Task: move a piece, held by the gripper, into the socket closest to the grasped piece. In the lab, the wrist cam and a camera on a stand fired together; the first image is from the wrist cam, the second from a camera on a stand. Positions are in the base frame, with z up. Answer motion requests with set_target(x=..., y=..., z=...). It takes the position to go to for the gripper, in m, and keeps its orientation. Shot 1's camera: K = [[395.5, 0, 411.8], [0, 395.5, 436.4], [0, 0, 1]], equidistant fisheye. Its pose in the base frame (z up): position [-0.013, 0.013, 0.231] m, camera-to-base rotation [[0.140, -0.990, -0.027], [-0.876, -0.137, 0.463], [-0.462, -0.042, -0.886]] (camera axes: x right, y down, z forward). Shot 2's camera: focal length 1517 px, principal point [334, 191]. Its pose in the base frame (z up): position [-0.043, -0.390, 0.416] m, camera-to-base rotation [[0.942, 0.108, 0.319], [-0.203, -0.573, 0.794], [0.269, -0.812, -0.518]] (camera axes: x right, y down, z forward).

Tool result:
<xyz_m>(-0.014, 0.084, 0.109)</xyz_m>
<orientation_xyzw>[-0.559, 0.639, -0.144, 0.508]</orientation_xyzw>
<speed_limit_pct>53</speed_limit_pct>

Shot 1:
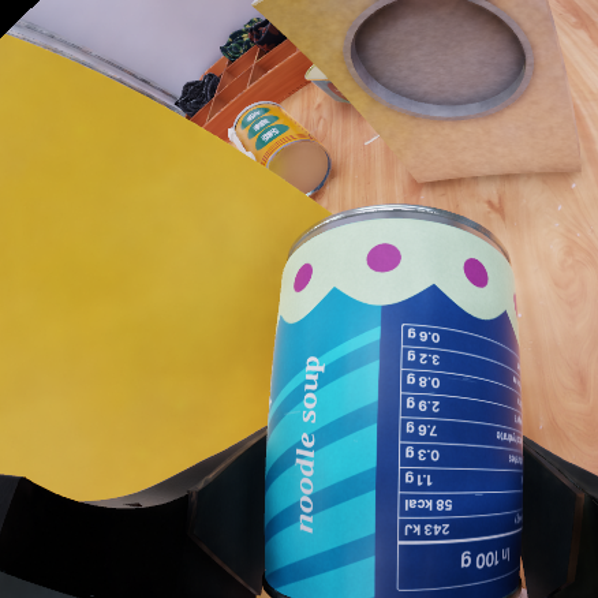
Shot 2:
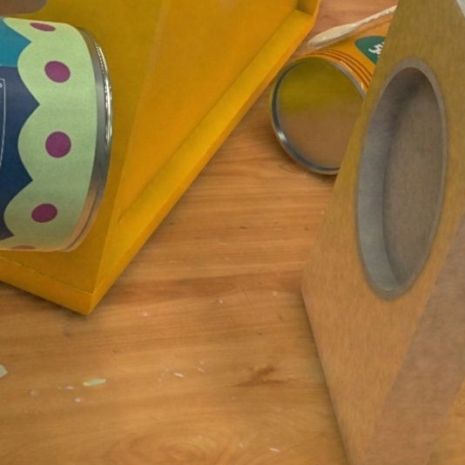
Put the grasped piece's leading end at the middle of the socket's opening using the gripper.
set_target(x=0.117, y=0.085, z=0.108)
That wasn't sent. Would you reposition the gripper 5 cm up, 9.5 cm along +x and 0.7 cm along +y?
set_target(x=0.081, y=0.091, z=0.159)
